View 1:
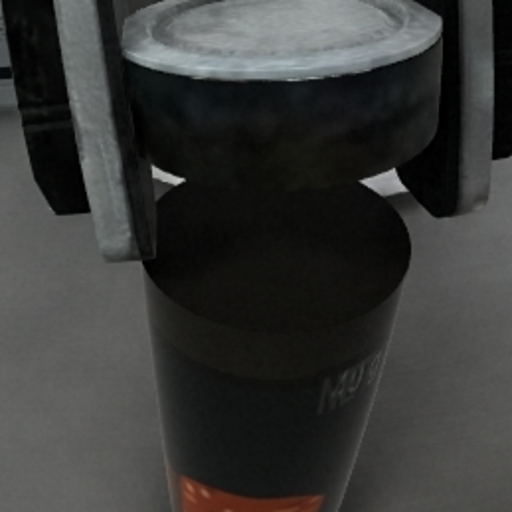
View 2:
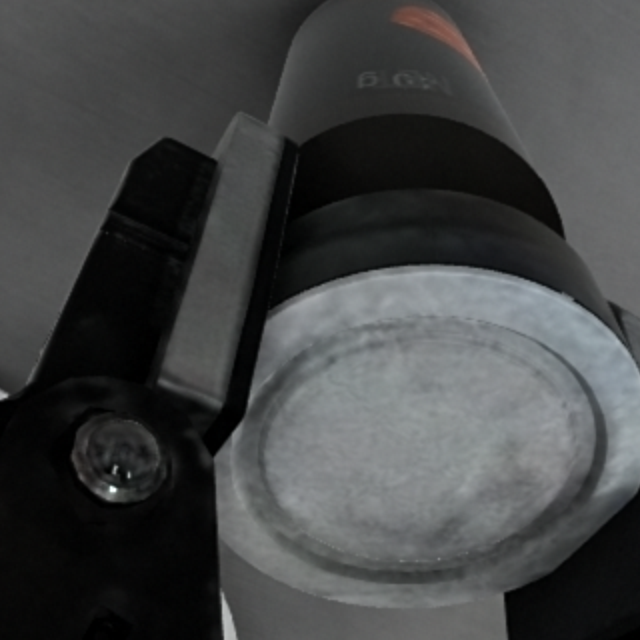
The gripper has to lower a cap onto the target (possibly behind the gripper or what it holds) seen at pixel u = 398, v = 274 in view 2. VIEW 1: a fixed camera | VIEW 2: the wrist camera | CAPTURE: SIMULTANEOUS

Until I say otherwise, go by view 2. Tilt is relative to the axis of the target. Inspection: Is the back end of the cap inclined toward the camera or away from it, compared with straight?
The back end is inclined 5° away from the camera.
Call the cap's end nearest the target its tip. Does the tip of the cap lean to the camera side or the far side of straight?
It leans to the camera side, by 5°.
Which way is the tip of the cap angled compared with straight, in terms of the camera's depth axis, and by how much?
Toward the camera, 5°
